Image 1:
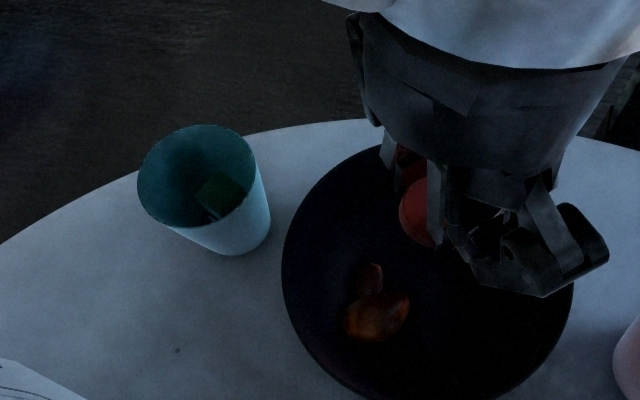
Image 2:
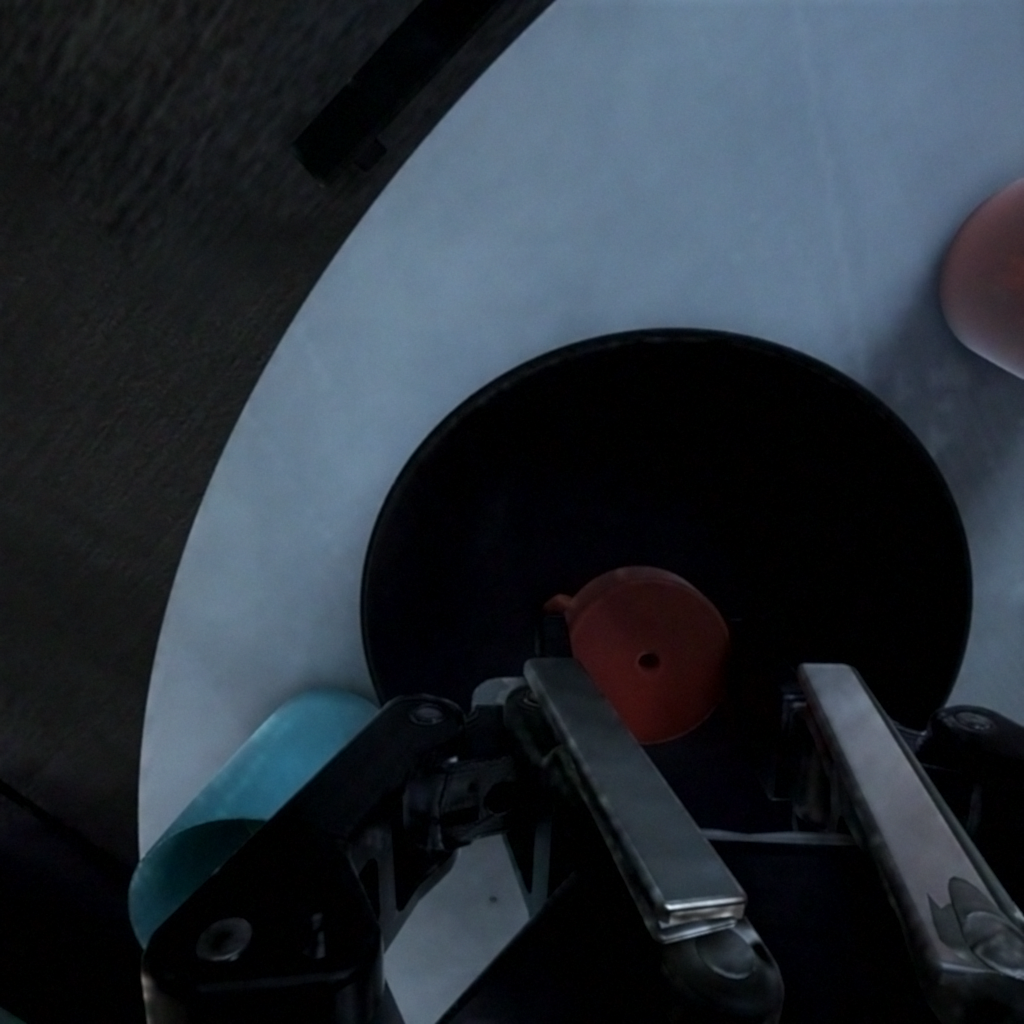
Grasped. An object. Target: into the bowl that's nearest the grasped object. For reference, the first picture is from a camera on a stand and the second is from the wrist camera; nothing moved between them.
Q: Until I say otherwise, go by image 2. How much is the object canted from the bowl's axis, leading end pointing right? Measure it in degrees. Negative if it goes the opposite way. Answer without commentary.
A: -8

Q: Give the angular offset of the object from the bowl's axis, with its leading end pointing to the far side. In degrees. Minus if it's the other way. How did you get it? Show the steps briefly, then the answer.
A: Leading end at (635, 644)
10 mm back along its center line: (644, 658)
If it were straight, that would be at (640, 666)
The difference has a component of 6.4 px to the near side
At about 3.95 px/mm, that's 6.4 / 3.95 = 1.6 mm
Its tail end leans asin(1.6 / 10) = 9° that way, so its leading end points to the far side
Final answer: 9

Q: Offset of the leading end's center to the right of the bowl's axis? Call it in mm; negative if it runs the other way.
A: -5.0

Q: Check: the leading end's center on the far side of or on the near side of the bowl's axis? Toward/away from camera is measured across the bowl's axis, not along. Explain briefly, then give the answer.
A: Image 2: leading end at (635, 644), bowl at (653, 635)
Image 1: leading end at (432, 215), bowl at (419, 259)
Let g be the gap along the axis, d the offset away from image 2's camera, and s the offset to the right in image 2
s ≈ -5.0 mm
In image 2 it looks 1.1 mm out along the axis: 0.49 g + 0.87 d + 0.02 s = 1.1
In image 1 it looks 24.3 mm out along the axis: 0.31 g - 0.73 d - 0.61 s = 24.3
Solving: g = 30.9 mm, d = -16.0 mm
Final answer: near side
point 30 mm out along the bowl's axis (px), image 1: (420, 242)
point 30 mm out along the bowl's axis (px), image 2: (669, 695)
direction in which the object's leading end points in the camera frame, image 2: [-0.03, -0.14, 0.99]
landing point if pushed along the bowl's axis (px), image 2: (624, 588)
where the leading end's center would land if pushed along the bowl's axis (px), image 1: (431, 235)

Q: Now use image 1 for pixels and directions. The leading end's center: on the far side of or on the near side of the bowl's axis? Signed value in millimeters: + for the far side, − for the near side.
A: 15.6
